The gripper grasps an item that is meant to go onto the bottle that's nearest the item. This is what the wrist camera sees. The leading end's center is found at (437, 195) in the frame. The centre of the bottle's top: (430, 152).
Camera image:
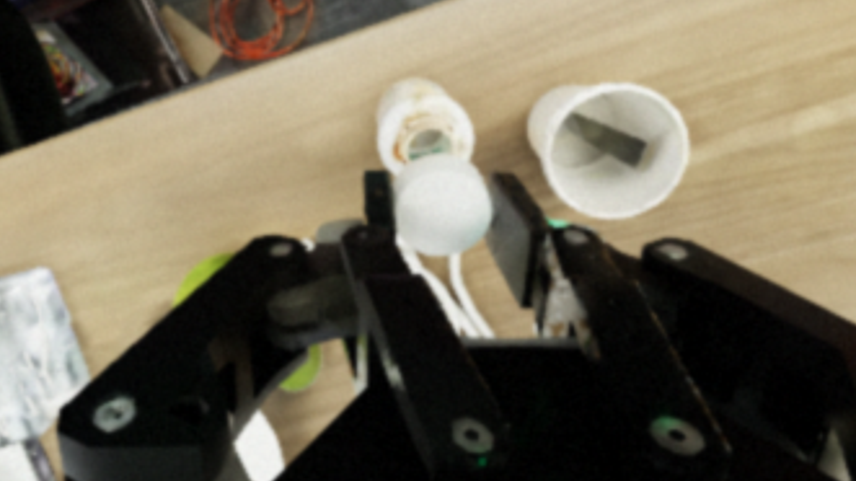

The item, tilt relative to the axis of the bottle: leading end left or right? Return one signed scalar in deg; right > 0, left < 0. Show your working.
Leading end at (437, 195)
10 mm back along its center line: (442, 213)
If it were straight, that would be at (440, 207)
The difference has a component of 1.8 px right
At about 3.74 px/mm, that's 1.8 / 3.74 = 0.5 mm
Its rear end leans asin(0.5 / 10) = 3° that way, so its leading end points left
=> -3

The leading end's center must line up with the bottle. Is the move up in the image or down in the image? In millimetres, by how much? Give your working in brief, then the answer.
Leading end at (437, 195), bottle at (430, 152)
Gap along the axis ≈ 71.7 mm
Pushed straight on, it lands at (419, 142)
Its miss has a component of 9.7 px up in the image
Scale that way ≈ 2.4 px/mm
Offset = 9.7 / 2.4 = 4.0 mm
=> Down, 4.0 mm

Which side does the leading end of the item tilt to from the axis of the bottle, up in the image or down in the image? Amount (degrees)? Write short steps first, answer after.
Leading end at (437, 195)
10 mm back along its center line: (442, 213)
If it were straight, that would be at (440, 207)
The difference has a component of 6.6 px down in the image
At about 3.53 px/mm, that's 6.6 / 3.53 = 1.9 mm
Its rear end leans asin(1.9 / 10) = 11° that way, so its leading end points up in the image
=> Up, 11°
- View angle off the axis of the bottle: 14°
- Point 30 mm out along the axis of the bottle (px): (438, 171)
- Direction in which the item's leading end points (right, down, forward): [0.02, -0.38, 0.93]
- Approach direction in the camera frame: [0.07, -0.20, 0.98]
